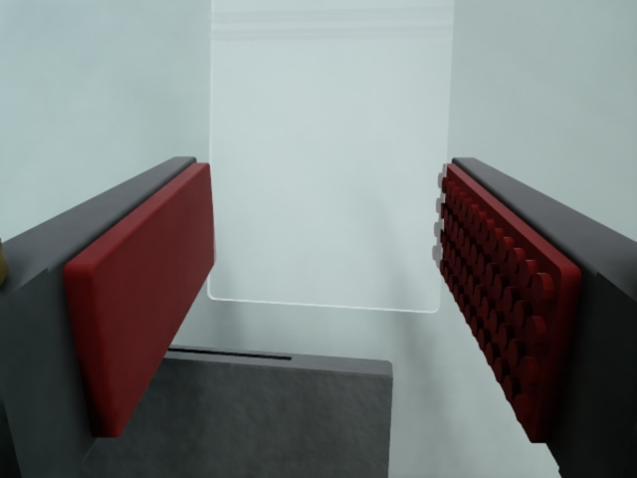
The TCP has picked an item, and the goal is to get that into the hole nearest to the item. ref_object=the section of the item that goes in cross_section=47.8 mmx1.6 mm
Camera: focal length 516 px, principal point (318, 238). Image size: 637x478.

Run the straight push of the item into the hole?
Not yet. Move the item 28.8 mm left and 7.5 mm farther from the camera. Then guide it straight in.
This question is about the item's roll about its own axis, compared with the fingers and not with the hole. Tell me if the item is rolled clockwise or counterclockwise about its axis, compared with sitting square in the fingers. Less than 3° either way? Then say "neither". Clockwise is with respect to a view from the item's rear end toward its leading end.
clockwise
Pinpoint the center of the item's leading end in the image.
(319, 305)
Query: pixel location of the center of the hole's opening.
(179, 350)
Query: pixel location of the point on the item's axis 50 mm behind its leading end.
(327, 55)
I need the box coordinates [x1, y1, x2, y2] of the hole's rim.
[70, 340, 292, 360]
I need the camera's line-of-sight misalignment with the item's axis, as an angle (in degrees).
78°
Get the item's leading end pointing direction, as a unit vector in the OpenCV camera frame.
[-0.03, 1.00, 0.08]
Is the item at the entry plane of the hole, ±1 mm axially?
no
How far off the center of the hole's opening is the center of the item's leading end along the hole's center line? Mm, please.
11.6 mm
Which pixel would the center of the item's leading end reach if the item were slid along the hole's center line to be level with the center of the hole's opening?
(317, 360)
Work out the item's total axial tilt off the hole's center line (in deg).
1°
